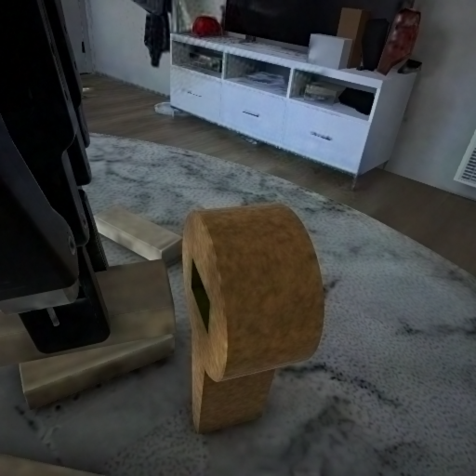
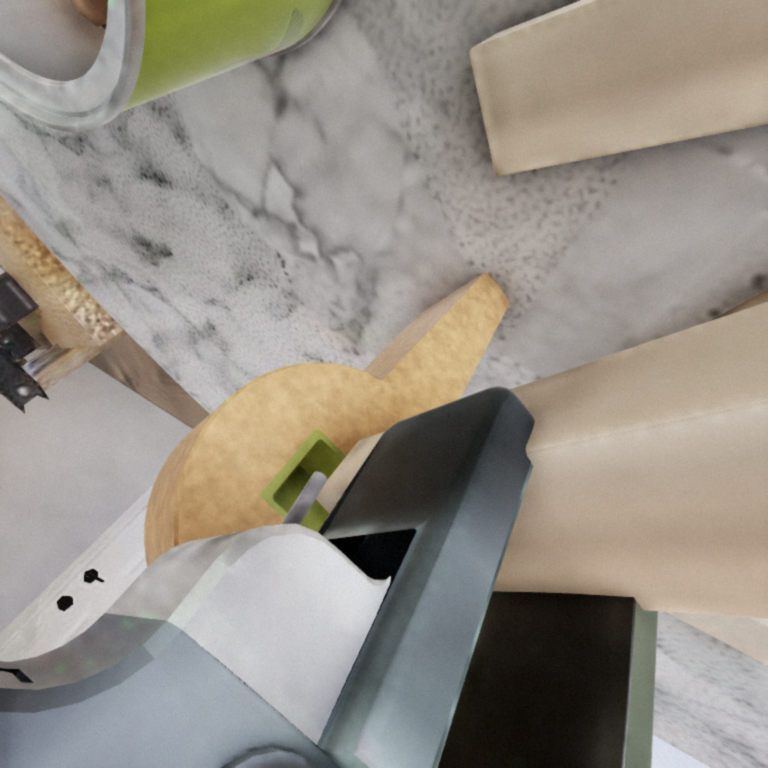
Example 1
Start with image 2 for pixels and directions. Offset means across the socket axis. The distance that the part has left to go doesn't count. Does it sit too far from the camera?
Yes.
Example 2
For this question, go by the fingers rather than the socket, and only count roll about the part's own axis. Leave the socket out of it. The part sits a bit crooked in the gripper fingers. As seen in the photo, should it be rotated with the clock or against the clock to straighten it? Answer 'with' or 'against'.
against
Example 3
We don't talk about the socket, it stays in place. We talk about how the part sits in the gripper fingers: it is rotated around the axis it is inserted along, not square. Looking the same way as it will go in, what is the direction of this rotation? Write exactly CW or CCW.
CW
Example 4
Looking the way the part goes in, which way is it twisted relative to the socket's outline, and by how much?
Clockwise, 3°
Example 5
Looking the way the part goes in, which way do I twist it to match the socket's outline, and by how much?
Counterclockwise, 3°
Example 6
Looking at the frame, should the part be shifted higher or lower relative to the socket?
Higher
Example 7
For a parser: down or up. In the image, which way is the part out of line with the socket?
down
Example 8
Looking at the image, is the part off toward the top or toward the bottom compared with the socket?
It's off toward the bottom of the image.
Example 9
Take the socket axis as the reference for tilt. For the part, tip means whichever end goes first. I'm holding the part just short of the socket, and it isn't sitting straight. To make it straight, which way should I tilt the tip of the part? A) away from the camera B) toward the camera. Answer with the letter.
A
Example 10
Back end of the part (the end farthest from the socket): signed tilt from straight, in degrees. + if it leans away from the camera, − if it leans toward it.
5°
